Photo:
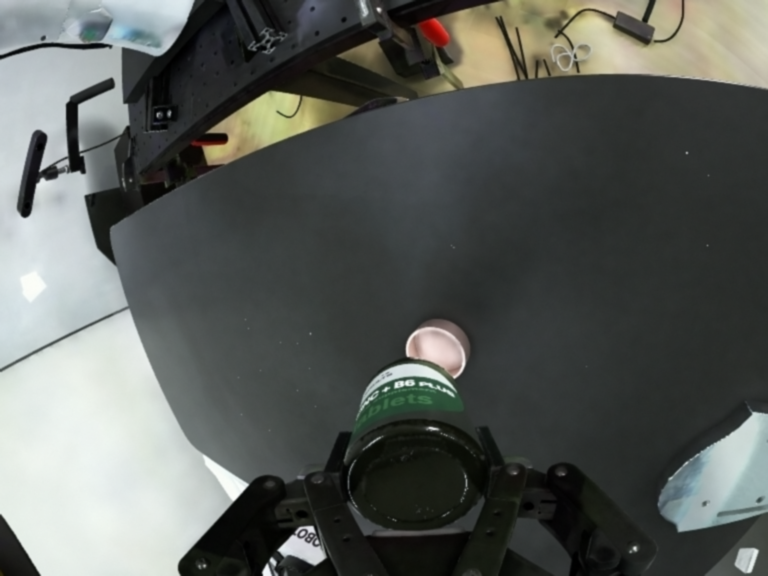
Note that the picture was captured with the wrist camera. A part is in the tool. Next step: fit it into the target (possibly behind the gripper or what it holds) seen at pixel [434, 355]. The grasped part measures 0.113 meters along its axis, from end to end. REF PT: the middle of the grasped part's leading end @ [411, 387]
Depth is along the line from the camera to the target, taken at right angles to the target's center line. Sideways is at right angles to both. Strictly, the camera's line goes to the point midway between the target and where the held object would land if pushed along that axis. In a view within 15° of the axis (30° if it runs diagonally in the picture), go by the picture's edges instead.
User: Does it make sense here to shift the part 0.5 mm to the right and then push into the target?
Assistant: Not yet. Tilt the part's tail end 14 degrees to the left and 25 degrees further from the camera, pivoting on its leading end. Then make that move, and guide it straight in.
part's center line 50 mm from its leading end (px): [412, 420]
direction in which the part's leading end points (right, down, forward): [0.06, -0.10, 0.99]
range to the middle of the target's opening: 28.0 cm
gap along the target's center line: 47.3 mm
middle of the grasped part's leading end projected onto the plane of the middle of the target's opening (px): [434, 355]
